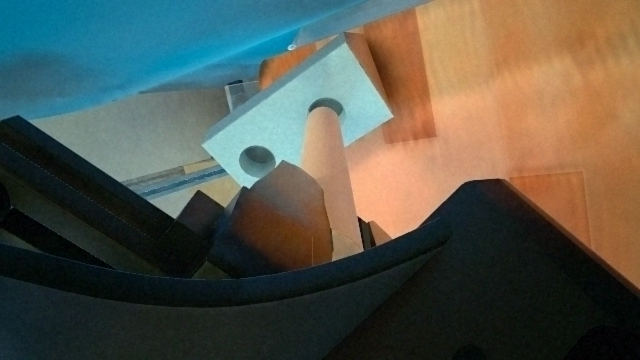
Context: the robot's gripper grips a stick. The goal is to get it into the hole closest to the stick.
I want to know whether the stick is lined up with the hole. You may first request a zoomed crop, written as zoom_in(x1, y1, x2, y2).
zoom_in(250, 90, 410, 250)
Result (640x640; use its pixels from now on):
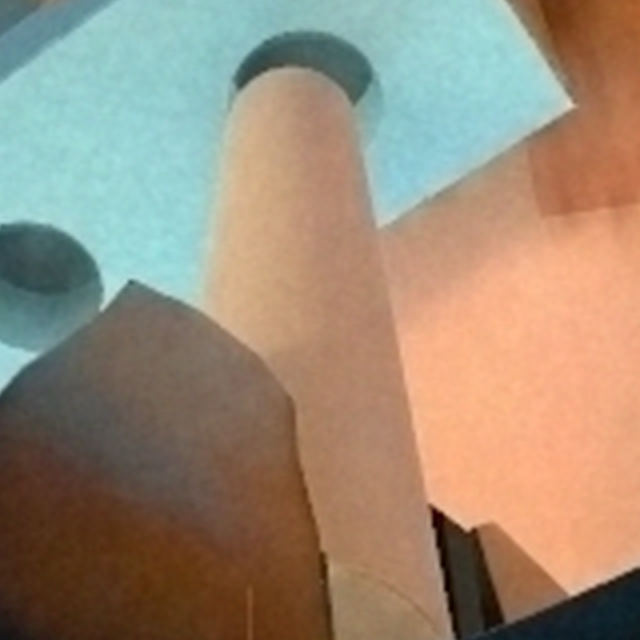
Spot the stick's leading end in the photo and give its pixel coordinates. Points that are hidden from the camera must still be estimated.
(292, 131)
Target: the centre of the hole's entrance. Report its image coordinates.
(305, 105)
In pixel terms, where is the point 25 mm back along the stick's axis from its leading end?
(294, 190)
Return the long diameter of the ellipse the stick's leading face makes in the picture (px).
131
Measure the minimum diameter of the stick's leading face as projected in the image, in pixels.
128
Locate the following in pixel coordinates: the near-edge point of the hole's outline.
(301, 29)
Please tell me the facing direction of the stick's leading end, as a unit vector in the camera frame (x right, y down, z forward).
[0.00, -0.37, 0.93]
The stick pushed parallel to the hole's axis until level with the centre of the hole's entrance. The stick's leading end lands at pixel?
(290, 91)
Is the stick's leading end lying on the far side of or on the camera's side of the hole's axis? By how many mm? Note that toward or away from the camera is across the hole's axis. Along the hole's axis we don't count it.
1.9 mm to the camera's side
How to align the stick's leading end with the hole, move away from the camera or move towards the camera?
away
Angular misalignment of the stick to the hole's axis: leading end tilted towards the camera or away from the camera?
away
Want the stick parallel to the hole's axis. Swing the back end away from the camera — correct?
yes
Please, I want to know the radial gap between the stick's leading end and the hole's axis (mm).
2.6
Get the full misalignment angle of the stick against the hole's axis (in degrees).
10
